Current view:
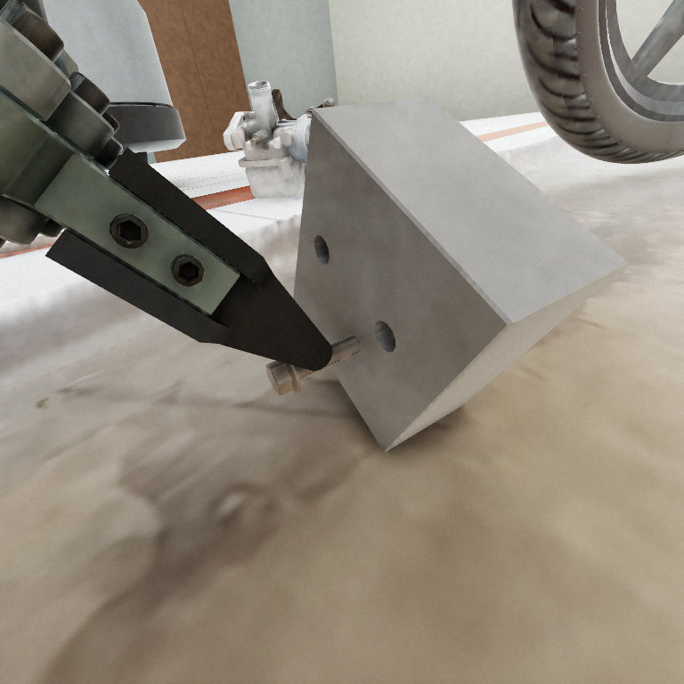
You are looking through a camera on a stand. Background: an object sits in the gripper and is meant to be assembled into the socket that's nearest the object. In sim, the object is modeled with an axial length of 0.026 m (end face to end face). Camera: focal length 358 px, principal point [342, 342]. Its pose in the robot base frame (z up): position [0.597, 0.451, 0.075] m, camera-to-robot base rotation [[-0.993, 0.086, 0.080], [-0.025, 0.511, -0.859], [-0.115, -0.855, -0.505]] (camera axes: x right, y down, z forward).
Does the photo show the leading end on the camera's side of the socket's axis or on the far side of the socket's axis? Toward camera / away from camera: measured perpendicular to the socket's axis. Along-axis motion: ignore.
far side
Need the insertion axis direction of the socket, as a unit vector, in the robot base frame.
[-0.83, -0.55, 0.00]
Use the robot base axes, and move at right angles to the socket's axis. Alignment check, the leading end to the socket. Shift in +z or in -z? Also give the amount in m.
0.0046 m +z
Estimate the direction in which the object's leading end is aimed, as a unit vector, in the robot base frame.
[-0.84, -0.54, 0.01]
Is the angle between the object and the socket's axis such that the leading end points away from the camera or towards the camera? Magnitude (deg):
1 degree towards
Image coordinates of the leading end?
[356, 343]
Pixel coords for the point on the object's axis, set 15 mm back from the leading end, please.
[310, 363]
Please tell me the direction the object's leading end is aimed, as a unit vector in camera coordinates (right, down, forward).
[0.85, -0.36, 0.40]
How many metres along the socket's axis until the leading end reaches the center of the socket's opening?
0.0036 m
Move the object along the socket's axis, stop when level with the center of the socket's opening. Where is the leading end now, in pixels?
[366, 339]
